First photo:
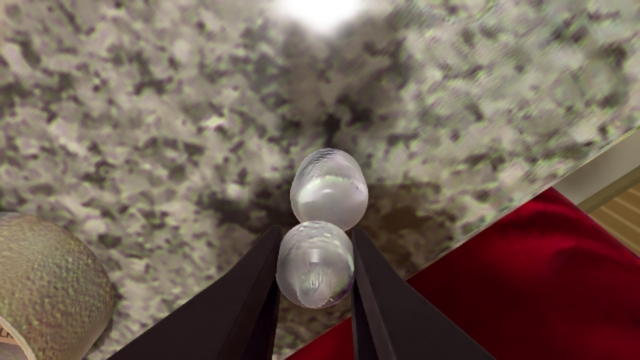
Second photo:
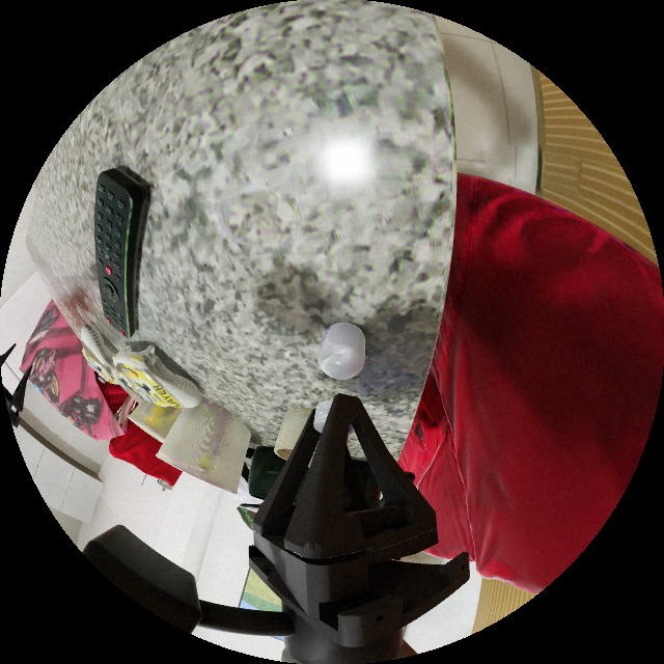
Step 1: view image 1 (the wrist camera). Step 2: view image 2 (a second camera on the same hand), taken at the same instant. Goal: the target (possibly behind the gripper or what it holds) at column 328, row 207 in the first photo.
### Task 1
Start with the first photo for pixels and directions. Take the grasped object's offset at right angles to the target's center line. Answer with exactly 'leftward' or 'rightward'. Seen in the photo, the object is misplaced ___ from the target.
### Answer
leftward
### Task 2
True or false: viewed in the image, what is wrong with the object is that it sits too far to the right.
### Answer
False
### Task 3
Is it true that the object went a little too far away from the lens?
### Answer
Yes
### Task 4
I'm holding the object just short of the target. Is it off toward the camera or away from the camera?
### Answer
It's off away from the camera.
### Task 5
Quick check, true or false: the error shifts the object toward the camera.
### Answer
False
